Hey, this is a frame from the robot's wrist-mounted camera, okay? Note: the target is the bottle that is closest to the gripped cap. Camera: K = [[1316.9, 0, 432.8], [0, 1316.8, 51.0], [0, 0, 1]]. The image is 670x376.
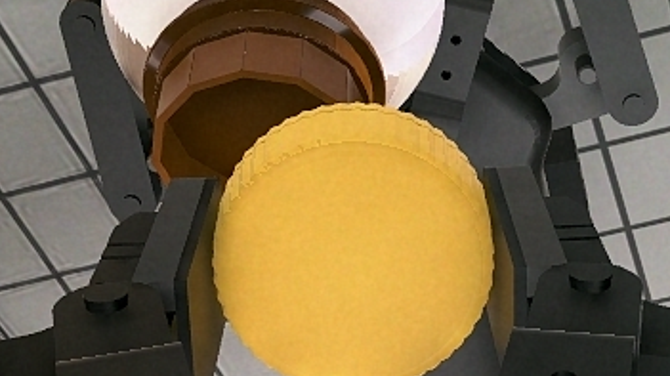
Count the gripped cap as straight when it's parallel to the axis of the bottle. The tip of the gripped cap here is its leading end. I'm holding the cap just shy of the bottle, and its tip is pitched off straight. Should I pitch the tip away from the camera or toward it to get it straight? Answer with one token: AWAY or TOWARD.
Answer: TOWARD
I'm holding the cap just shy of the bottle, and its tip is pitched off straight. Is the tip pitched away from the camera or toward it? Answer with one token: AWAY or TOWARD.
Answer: AWAY
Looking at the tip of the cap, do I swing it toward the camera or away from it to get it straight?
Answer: Toward
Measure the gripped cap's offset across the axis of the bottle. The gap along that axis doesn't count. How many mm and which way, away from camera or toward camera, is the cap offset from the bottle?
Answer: 4 mm toward the camera.
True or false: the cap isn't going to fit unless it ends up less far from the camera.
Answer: False
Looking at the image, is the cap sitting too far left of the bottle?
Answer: No
